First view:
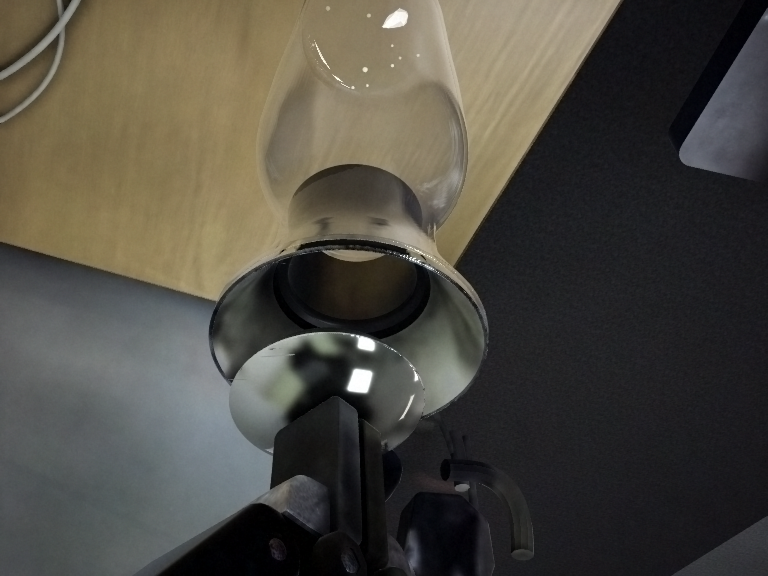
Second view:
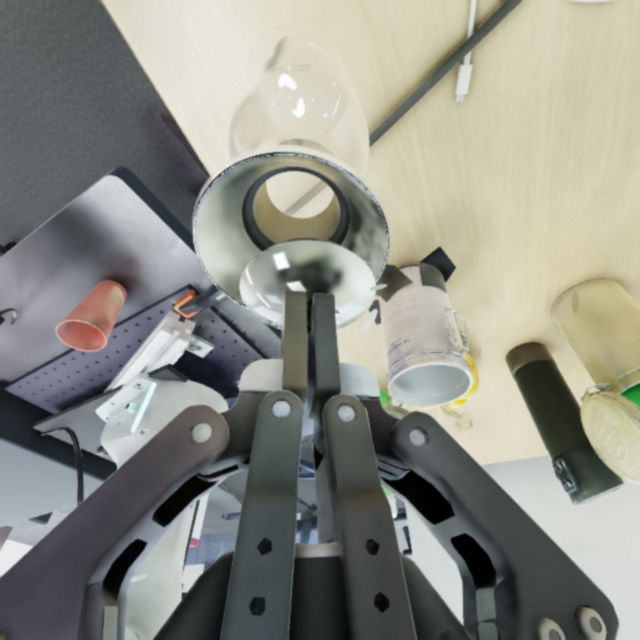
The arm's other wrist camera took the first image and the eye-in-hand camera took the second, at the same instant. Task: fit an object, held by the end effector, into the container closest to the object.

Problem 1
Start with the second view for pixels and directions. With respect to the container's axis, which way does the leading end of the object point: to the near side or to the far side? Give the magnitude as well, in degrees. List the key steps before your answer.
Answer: If it were straight, the object would be seen about 39° from end-on
It's seen about 46° from end-on
Its tail end leans 46 - 39 = 7° to the far side, so its leading end points to the near side
Final answer: near side, 7°
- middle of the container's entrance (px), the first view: x=349, y=352
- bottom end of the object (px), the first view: x=328, y=385
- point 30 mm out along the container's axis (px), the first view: x=344, y=438
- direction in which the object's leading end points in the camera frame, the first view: [-0.06, -0.61, 0.79]
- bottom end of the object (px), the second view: x=308, y=280
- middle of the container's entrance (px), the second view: x=290, y=251
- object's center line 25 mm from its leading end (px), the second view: x=307, y=332
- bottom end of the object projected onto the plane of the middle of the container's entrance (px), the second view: x=309, y=254
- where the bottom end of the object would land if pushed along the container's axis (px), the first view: x=332, y=337

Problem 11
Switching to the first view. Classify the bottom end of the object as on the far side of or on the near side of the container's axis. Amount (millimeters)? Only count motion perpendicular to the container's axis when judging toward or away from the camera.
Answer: near side, 6.0 mm

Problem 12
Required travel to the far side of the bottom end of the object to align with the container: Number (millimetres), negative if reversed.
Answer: 6.0
